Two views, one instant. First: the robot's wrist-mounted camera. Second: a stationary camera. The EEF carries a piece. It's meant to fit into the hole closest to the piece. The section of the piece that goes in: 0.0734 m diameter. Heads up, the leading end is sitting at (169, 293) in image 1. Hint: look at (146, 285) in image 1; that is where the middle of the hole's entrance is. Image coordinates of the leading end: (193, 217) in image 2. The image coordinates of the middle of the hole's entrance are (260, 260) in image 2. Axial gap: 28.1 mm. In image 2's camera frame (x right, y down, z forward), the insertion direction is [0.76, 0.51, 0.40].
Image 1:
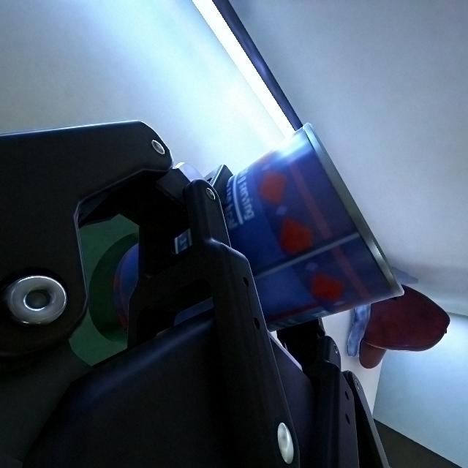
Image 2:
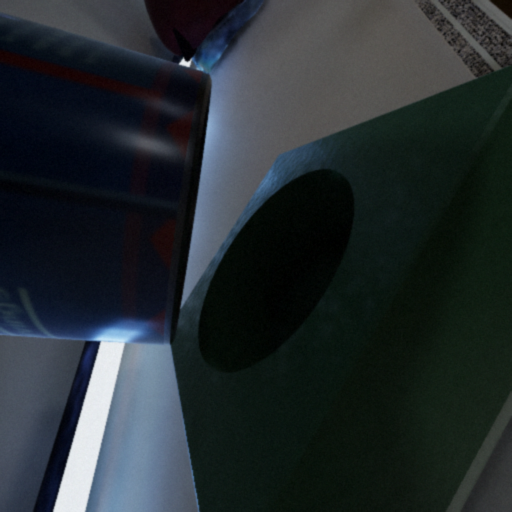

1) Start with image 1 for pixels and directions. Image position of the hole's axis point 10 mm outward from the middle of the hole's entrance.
(155, 287)

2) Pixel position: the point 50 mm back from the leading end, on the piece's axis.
(232, 263)

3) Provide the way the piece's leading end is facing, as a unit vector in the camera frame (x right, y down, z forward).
[-0.78, 0.43, 0.45]

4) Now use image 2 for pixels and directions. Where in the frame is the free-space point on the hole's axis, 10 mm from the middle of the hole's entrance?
(237, 245)

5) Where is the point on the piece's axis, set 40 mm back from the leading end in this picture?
(40, 190)

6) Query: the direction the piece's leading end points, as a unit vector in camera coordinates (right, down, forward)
[0.96, 0.14, 0.22]

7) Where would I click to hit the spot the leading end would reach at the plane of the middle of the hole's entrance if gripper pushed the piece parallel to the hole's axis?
(263, 263)

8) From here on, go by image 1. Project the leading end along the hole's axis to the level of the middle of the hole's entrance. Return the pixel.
(141, 288)

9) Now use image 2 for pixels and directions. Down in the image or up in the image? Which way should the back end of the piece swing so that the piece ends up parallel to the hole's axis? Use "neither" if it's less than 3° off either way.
Up

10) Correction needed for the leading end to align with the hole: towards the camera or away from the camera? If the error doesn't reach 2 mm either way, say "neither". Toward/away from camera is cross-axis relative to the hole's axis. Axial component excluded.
Away

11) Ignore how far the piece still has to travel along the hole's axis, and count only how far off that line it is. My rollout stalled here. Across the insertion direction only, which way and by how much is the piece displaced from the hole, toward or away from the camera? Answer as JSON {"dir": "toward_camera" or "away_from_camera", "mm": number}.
{"dir": "toward_camera", "mm": 3.9}

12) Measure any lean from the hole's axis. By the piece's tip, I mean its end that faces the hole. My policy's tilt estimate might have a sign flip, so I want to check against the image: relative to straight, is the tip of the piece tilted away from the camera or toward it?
The tip is tilted toward the camera.

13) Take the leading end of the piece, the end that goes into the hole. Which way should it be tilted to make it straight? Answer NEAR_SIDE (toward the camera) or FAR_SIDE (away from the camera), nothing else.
FAR_SIDE

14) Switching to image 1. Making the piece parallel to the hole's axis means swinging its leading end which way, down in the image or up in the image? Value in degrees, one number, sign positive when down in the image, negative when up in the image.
-25

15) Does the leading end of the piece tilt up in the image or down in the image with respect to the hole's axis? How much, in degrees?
Down, 25°
